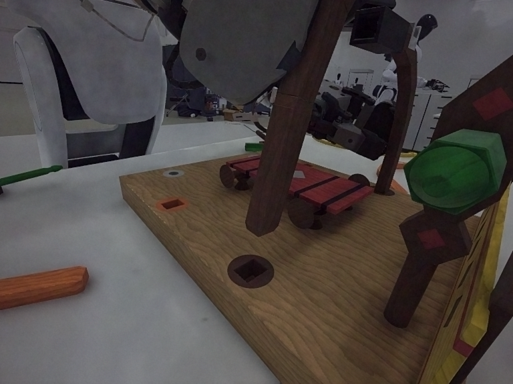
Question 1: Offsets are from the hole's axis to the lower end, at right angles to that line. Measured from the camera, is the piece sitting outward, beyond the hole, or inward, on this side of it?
Inward
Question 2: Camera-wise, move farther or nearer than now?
Farther
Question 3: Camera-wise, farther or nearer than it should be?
Nearer
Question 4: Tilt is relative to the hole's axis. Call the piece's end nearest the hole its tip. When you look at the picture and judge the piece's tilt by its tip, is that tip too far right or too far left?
The tip is too far left.
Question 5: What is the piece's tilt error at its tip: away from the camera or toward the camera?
The tip is off by 4° toward the camera.
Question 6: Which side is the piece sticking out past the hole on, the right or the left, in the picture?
right
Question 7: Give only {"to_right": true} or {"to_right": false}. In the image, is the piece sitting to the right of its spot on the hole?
{"to_right": true}
